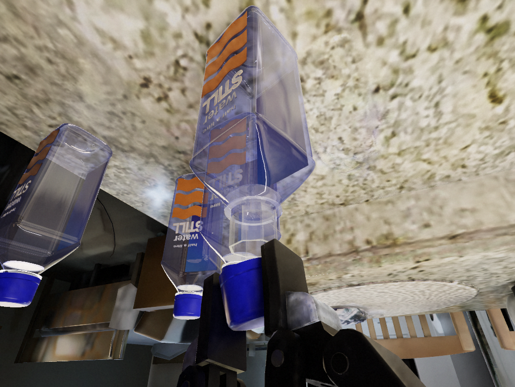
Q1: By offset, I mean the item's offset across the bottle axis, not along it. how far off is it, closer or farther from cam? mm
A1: closer, 5.2 mm
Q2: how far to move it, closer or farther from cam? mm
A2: farther, 5.2 mm
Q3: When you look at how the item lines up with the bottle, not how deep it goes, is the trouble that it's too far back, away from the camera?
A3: No
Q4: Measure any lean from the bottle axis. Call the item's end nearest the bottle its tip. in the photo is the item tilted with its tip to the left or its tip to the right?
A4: left
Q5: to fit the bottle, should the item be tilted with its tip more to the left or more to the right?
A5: right
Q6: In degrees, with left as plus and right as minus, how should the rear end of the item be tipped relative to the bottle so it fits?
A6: +13°
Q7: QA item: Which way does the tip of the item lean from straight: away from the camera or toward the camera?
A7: The tip leans 2° away from the camera.
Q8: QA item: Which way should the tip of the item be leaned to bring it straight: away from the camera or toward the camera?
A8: The tip should be leaned 2° toward the camera.
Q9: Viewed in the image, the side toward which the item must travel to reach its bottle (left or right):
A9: Right
